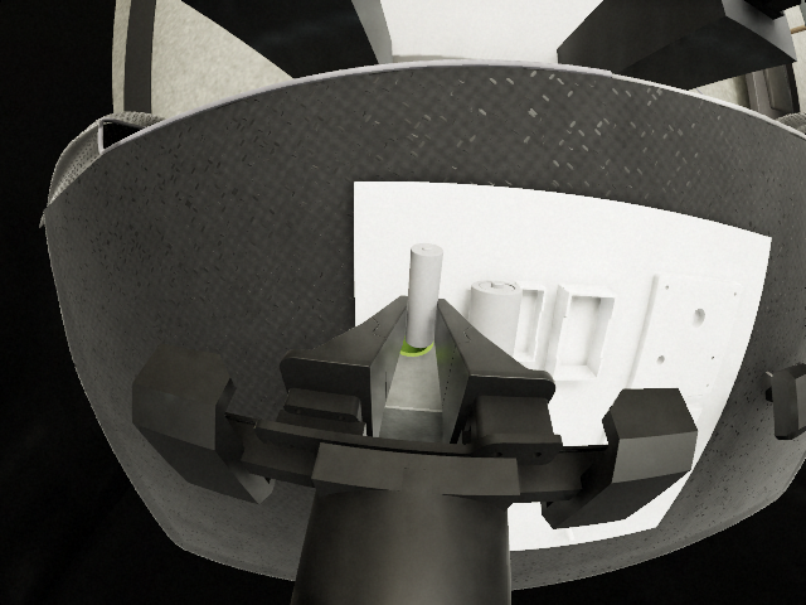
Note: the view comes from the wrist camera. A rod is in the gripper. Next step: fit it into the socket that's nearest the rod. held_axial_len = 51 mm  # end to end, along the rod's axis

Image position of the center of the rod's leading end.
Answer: (419, 340)
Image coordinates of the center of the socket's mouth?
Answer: (411, 340)
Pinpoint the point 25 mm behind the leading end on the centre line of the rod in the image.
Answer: (423, 298)
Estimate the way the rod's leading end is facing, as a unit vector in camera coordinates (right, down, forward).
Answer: [-0.05, 0.85, 0.52]
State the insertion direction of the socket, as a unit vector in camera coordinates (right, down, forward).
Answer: [-0.02, 0.80, 0.60]
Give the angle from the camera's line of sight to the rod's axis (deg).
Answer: 52
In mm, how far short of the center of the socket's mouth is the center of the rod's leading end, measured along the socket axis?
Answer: 10.0 mm
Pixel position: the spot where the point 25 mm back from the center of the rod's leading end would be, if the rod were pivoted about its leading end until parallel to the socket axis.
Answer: (421, 300)
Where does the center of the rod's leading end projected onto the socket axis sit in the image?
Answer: (412, 326)
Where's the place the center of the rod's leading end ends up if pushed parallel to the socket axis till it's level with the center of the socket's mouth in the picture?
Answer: (418, 353)
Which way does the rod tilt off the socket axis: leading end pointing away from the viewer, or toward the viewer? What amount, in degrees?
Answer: 5° toward
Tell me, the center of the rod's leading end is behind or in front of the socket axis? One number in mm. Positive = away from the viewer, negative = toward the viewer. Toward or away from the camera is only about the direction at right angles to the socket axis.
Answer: -10.1
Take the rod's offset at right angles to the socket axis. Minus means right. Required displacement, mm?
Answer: 4.0 mm
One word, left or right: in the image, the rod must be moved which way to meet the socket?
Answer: left
